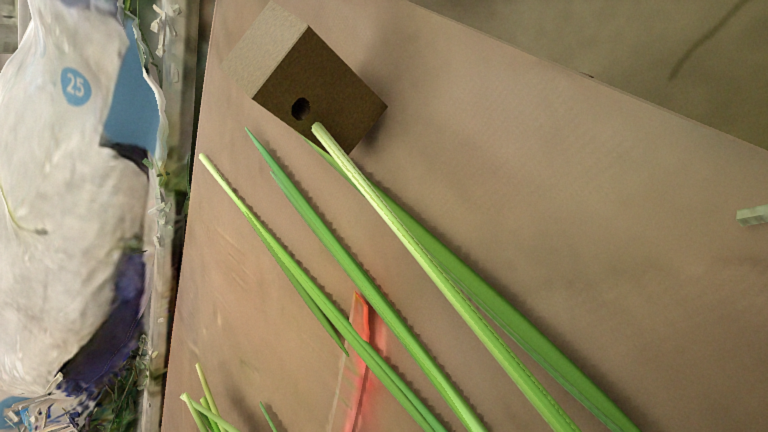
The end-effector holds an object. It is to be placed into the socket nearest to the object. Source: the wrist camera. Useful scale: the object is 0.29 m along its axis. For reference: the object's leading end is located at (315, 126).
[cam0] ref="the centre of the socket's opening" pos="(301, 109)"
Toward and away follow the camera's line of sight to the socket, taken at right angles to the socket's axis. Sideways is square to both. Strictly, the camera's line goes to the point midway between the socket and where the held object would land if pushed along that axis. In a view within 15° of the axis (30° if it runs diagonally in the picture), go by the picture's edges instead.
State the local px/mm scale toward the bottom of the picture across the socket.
2.9
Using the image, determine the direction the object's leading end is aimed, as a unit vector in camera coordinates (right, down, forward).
[-0.49, -0.60, 0.63]
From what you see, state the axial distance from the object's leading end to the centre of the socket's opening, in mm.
1.0 mm
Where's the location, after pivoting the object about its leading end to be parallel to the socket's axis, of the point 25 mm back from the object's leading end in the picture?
(352, 160)
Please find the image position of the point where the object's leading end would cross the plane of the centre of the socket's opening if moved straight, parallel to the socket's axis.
(314, 125)
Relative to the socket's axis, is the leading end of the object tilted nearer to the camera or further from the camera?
Further
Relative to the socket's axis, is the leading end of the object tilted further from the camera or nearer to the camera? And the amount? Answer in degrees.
Further, 3 degrees
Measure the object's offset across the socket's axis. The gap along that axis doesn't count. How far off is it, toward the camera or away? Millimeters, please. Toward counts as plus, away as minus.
-9.1 mm
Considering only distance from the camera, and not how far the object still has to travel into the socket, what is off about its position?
It is too far from the camera
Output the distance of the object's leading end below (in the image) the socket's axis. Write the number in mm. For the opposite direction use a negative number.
1.0
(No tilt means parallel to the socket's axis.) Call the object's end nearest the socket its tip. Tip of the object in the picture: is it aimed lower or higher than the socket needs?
higher
